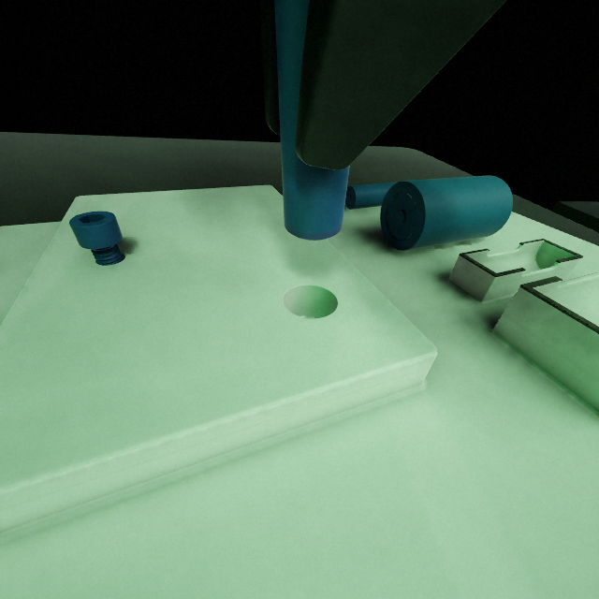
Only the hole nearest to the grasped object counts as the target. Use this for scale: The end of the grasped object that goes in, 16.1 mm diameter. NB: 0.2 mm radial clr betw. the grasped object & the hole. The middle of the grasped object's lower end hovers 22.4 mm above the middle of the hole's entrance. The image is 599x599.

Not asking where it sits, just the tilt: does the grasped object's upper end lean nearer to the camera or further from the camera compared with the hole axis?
nearer
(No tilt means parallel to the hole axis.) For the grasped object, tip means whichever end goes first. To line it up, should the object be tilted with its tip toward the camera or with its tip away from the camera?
Tilt it 8.9° with its tip toward the camera.
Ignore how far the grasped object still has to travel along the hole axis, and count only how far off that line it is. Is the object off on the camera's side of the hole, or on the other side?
the other side
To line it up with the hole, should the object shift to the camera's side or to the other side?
the camera's side
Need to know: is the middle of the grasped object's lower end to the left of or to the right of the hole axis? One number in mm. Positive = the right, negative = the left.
-1.2
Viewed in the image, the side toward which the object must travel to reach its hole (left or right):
Right
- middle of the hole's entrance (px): (310, 300)
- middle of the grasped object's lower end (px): (313, 224)
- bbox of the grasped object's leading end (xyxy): [284, 210, 342, 241]
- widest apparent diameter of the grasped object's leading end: 58 px
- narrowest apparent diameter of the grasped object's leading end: 31 px
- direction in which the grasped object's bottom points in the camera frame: [-0.01, 0.69, 0.72]
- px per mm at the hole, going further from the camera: 2.0
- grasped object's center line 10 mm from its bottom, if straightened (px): (316, 187)
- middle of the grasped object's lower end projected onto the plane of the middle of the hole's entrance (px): (307, 290)
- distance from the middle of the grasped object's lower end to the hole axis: 5.2 mm
